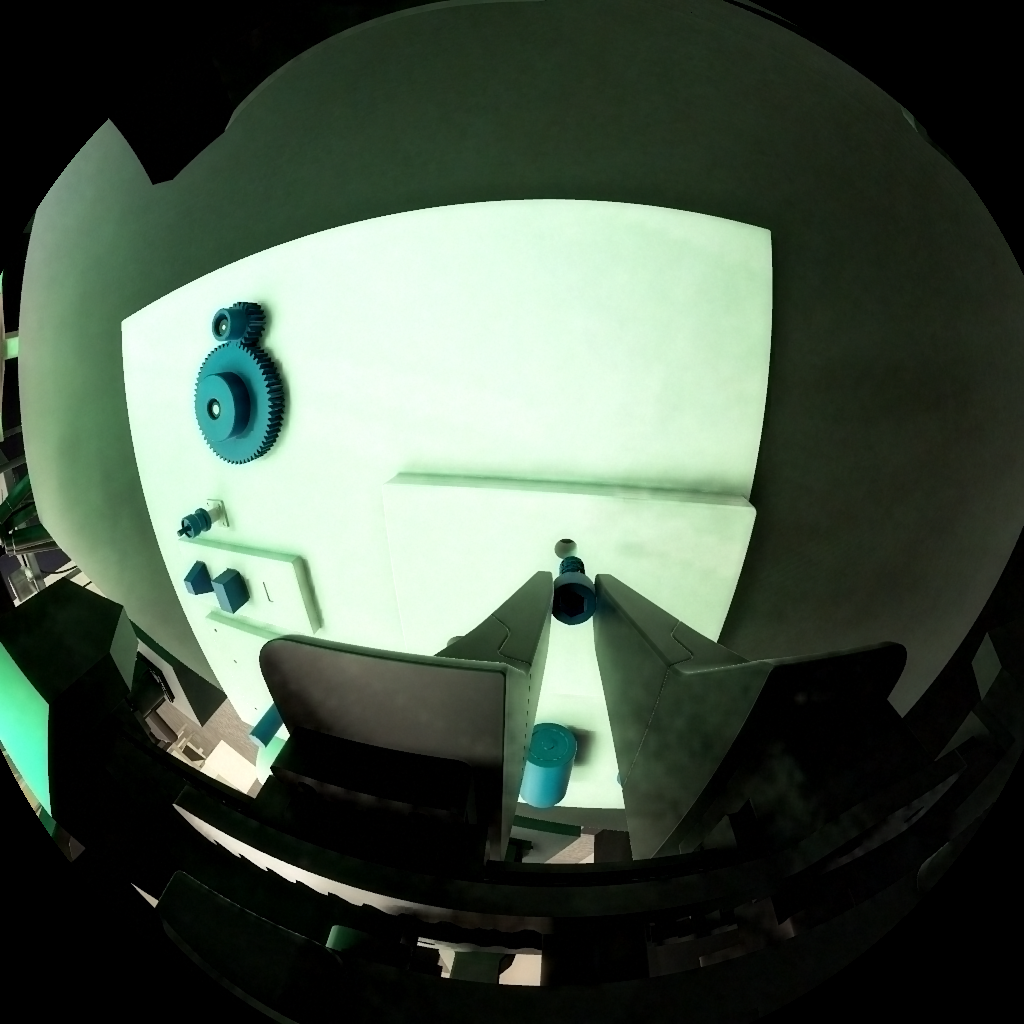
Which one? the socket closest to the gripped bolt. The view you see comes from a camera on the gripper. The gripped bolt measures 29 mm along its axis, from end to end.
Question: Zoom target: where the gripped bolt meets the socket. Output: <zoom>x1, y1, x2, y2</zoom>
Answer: <zoom>510, 490, 650, 630</zoom>
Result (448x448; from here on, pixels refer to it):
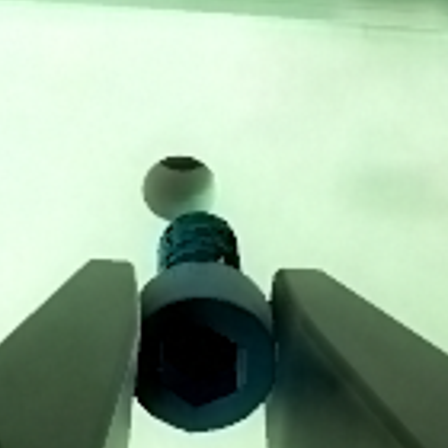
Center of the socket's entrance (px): (180, 190)
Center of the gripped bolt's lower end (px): (198, 246)
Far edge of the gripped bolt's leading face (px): (196, 283)
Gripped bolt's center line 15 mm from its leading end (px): (198, 305)
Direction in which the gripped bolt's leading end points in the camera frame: [0.14, -0.23, 0.96]
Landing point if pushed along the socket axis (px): (200, 156)

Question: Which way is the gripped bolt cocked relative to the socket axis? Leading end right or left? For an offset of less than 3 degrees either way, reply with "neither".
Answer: neither

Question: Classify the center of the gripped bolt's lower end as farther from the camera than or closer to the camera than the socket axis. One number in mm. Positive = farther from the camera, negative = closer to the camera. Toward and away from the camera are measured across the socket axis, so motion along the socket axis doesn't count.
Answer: -4.6

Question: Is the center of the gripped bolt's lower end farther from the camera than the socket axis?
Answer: No

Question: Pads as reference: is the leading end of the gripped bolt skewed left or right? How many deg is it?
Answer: 4 degrees right

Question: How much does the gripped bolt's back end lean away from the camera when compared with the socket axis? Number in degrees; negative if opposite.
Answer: -9
